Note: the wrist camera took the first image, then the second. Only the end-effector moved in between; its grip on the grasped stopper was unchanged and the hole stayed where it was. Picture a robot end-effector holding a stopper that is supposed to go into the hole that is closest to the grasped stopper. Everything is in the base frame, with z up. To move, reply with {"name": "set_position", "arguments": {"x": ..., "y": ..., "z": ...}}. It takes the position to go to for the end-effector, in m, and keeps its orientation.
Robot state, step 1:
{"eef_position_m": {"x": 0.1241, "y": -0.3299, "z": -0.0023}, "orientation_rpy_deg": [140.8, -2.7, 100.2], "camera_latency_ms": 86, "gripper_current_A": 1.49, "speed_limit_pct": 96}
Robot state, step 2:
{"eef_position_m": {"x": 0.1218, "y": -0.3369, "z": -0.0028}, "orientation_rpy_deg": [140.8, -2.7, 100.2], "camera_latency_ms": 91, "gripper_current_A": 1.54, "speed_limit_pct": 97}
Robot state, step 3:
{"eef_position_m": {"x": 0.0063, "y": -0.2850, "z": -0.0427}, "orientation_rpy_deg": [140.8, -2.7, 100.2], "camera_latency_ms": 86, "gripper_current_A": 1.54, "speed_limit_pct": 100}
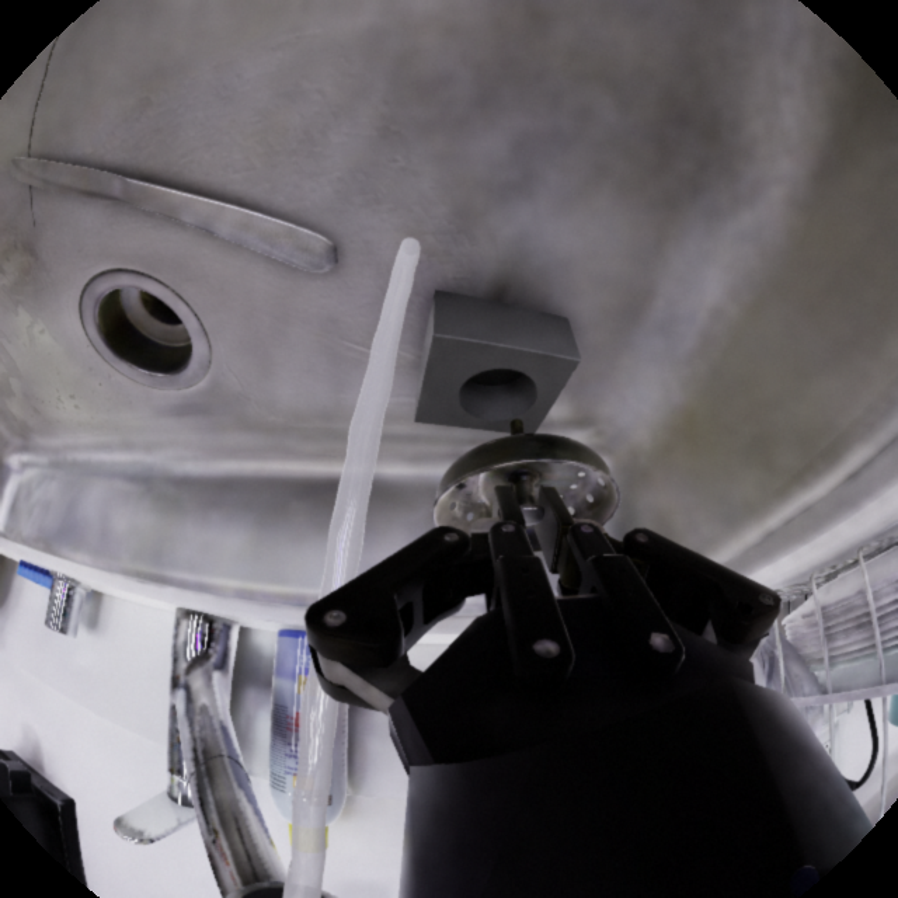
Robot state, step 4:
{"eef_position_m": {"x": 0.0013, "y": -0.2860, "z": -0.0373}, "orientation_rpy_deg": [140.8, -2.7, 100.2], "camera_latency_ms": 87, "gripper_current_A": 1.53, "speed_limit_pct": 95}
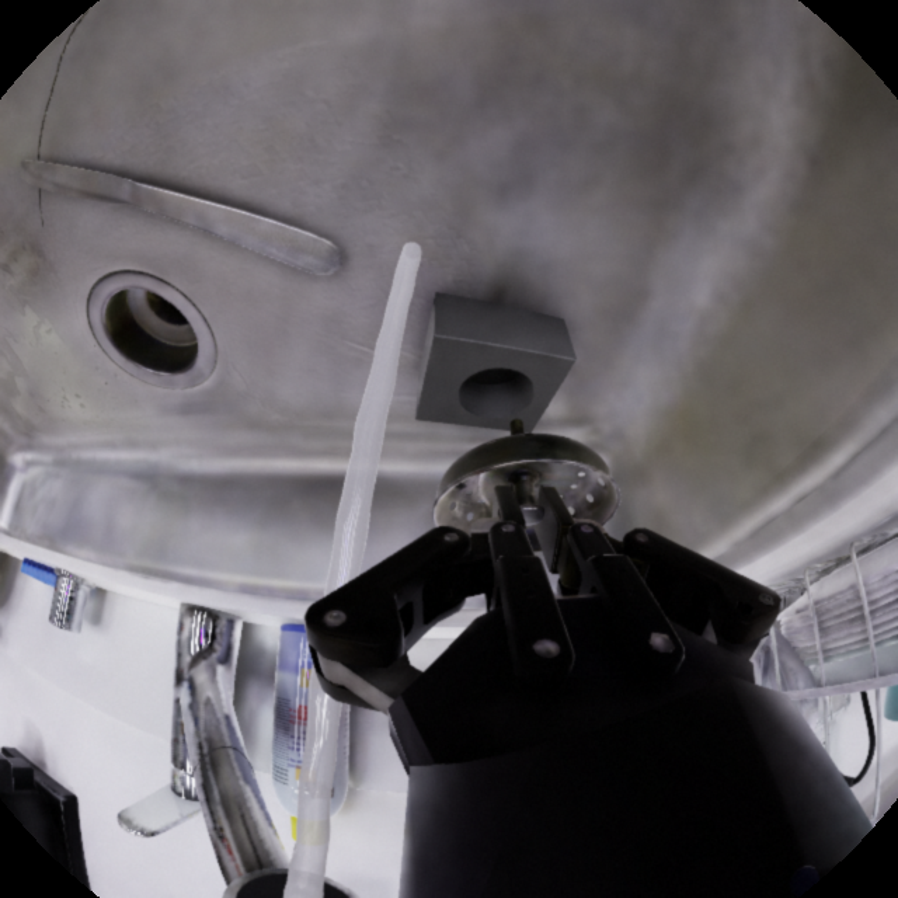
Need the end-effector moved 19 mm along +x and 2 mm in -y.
{"name": "set_position", "arguments": {"x": 0.0203, "y": -0.2880, "z": -0.0373}}
